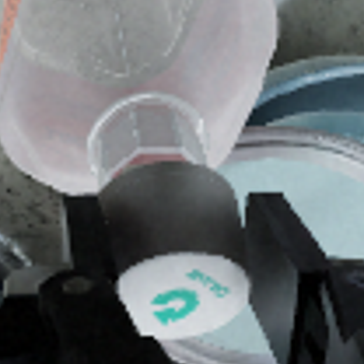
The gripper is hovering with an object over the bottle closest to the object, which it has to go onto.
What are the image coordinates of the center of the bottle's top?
x=155, y=194
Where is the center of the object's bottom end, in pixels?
x=162, y=213
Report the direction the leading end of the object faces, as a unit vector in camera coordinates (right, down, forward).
[-0.04, -0.75, 0.66]
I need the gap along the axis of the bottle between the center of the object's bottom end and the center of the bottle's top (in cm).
2.01
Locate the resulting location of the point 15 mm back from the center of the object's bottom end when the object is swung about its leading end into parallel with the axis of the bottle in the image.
x=170, y=255
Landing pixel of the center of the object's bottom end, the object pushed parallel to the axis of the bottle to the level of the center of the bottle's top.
x=151, y=166
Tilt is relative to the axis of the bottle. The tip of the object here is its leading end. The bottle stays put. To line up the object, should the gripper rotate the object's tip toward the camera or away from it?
Rotate the tip 13° away from the camera.
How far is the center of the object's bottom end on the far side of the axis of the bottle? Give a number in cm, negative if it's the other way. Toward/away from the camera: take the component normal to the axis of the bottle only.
-0.82
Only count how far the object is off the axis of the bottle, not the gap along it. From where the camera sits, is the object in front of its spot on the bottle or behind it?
in front
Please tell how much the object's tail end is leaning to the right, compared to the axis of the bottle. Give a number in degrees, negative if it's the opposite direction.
-2
